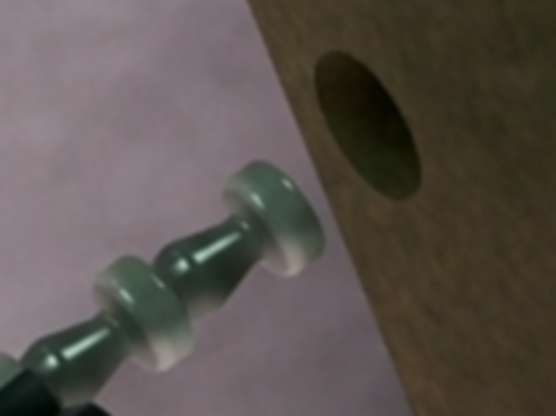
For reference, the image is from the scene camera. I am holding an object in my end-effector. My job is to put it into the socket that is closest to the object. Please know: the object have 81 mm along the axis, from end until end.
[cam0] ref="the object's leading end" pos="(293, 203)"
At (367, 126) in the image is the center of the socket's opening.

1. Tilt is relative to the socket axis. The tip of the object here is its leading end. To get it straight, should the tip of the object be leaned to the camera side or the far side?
Lean it 6.4° to the far side.
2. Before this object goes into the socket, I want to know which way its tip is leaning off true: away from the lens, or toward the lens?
Toward the lens
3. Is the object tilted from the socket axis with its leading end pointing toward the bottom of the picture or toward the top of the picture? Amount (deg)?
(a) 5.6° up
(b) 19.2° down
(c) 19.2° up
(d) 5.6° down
a
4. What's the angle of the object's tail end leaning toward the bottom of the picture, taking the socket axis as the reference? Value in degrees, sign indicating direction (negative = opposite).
5.6
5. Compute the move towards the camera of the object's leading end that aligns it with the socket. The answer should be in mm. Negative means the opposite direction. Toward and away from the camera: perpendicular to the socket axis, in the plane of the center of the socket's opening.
-6
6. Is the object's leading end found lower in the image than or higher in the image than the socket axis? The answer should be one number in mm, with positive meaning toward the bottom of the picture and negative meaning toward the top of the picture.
3
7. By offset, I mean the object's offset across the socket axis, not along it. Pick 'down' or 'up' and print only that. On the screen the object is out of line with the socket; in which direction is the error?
down
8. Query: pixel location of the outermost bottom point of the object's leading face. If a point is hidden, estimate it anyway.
(327, 250)
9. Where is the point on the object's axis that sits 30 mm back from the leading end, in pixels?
(55, 379)
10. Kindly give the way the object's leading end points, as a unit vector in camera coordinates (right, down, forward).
[0.78, -0.57, 0.24]
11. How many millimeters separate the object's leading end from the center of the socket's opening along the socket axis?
14 mm
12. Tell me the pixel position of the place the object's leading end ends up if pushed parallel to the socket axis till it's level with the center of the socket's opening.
(402, 137)
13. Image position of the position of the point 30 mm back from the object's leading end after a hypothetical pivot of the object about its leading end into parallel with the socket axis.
(47, 349)
